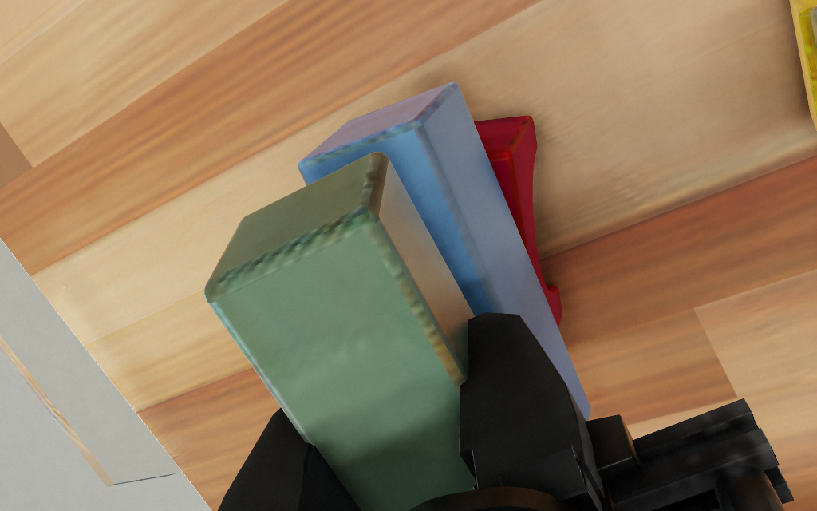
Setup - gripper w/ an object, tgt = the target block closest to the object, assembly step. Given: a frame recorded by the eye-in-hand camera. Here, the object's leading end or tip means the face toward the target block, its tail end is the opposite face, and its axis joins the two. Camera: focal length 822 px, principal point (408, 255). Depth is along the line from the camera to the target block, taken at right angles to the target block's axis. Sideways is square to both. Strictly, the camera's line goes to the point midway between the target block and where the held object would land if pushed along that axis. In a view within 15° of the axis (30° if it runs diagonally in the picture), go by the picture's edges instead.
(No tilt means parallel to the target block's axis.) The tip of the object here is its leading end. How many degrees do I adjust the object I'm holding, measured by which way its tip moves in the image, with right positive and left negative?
14°
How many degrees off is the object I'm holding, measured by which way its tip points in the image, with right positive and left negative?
-14°
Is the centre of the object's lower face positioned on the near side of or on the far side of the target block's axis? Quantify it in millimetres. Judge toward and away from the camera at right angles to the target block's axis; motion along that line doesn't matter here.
0.2 mm to the far side
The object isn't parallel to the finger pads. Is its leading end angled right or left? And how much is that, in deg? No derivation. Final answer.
0°
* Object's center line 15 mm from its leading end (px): (419, 413)
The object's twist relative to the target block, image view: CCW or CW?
CCW
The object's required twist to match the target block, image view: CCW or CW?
CW
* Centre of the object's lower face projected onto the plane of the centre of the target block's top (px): (439, 332)
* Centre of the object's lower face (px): (420, 367)
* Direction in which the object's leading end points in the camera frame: [0.03, -0.43, 0.90]
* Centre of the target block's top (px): (441, 331)
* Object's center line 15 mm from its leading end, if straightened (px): (396, 414)
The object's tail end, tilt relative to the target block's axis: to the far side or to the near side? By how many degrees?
9° to the near side
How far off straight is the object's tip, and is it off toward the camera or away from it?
9°, away from the camera
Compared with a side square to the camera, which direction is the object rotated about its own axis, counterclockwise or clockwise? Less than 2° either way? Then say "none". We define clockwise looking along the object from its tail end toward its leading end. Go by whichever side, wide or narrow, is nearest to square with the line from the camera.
Counterclockwise
